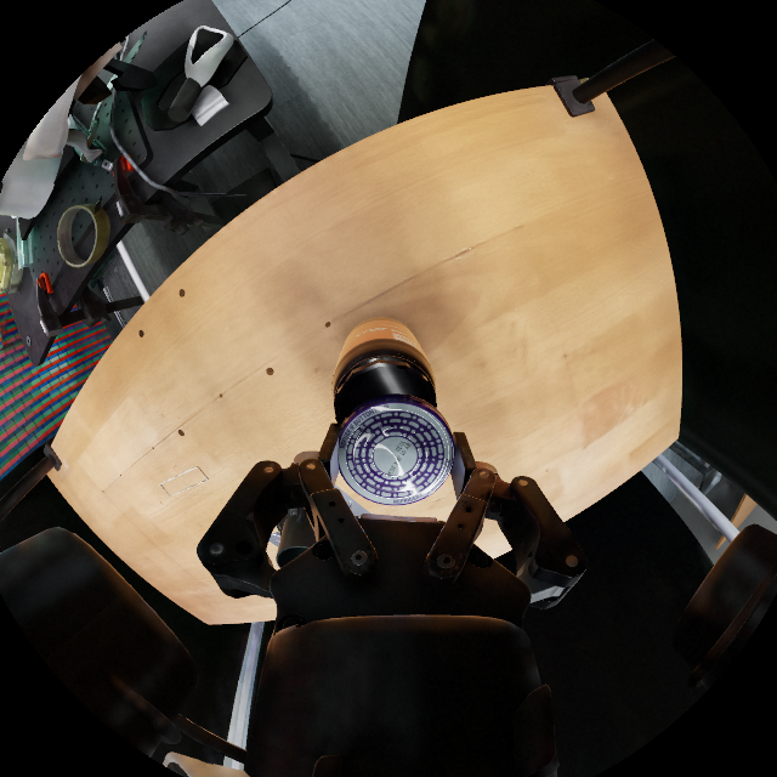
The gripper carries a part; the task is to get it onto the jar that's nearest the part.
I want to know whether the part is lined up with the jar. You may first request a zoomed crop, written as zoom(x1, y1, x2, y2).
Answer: zoom(260, 300, 480, 520)
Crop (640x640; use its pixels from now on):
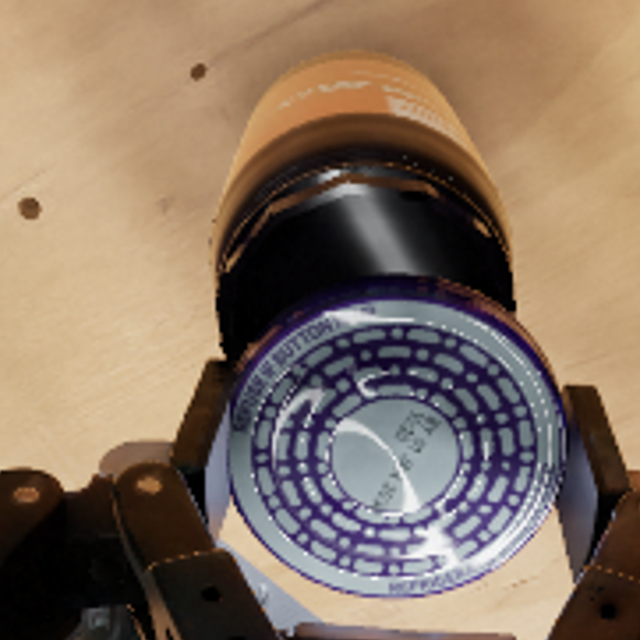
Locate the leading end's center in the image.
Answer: (394, 437)
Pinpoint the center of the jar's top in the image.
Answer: (367, 327)
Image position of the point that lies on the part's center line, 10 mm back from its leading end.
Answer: (395, 461)
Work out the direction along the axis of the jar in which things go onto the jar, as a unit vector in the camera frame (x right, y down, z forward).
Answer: [-0.05, -0.38, 0.92]
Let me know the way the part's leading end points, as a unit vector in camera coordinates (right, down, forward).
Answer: [0.01, -0.24, 0.97]
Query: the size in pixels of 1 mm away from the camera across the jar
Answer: 4.5
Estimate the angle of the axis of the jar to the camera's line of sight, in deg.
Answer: 27
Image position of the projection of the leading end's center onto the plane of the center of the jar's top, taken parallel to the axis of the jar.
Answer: (390, 405)
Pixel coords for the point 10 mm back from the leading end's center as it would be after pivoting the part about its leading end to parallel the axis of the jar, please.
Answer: (398, 467)
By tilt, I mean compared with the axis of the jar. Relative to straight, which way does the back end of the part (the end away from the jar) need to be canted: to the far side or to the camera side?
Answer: Far side
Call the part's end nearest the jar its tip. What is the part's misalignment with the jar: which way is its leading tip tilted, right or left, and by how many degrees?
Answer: Right, 2 degrees
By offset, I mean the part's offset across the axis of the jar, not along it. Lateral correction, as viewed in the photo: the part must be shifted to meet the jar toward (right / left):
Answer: Left
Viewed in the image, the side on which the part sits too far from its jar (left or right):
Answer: Right
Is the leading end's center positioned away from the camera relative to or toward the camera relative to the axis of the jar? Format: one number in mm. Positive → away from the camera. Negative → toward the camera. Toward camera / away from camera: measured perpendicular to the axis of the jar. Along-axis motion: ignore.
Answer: 18.7
